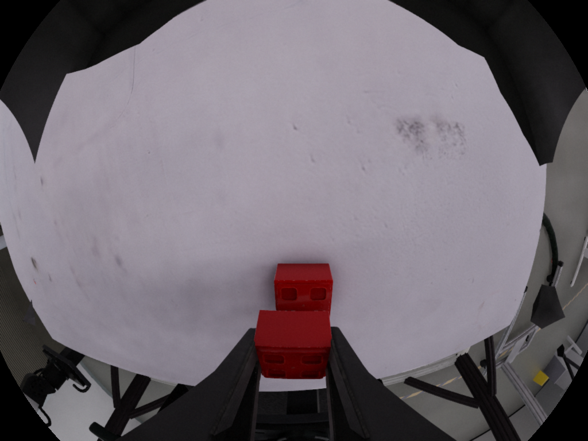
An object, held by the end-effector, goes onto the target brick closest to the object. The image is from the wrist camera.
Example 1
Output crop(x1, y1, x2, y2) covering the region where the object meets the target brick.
crop(210, 250, 360, 400)
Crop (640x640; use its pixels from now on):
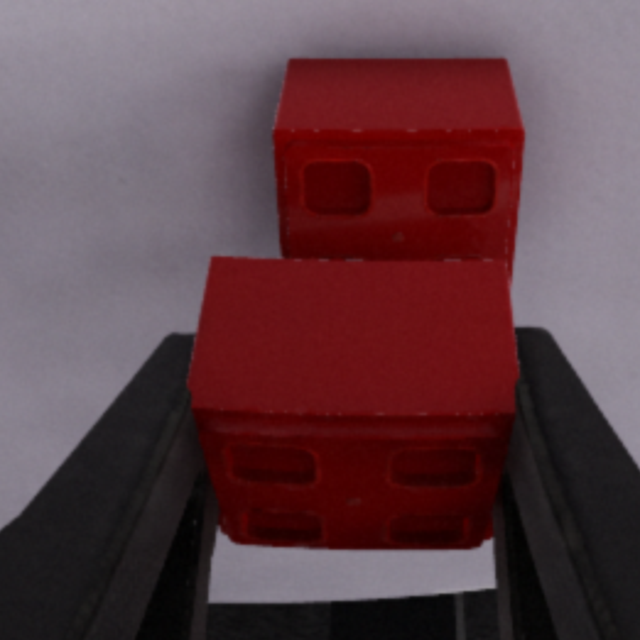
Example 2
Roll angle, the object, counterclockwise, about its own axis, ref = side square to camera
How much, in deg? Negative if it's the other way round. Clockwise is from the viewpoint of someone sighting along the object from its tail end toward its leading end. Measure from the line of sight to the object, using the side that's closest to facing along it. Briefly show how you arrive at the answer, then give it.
Across its leading end, its midline runs from x=224, y=337 to x=494, y=341
Square to the camera, that would run from x=224, y=335 to x=494, y=343
So it's rolled about 2° counterclockwise
=> 2
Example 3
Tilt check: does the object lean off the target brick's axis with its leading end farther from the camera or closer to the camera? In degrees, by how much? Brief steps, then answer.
If it were straight, the object would be seen about 45° from end-on
It's seen about 55° from end-on
Its tail end leans 55 - 45 = 10° farther from the camera, so its leading end points closer to the camera
=> closer, 10 deg
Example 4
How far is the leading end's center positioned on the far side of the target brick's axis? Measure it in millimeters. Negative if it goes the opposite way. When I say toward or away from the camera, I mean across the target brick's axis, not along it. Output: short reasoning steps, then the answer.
Leading end at x=359, y=342, target brick at x=398, y=238
Gap along the axis ≈ 16.9 mm
Pushed straight on, it lands at x=362, y=252
Its miss has a component of 14.8 px farther from the camera
Scale that way ≈ 5.9 px/mm
Offset = 14.8 / 5.9 = 2.5 mm
=> 2.5
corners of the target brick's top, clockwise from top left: x=280, y=145, x=517, y=145, x=501, y=315, x=291, y=315
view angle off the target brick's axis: 39 deg
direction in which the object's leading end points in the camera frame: [0.03, -0.45, 0.89]
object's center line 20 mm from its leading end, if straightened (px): x=353, y=476
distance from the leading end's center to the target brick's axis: 5.1 mm
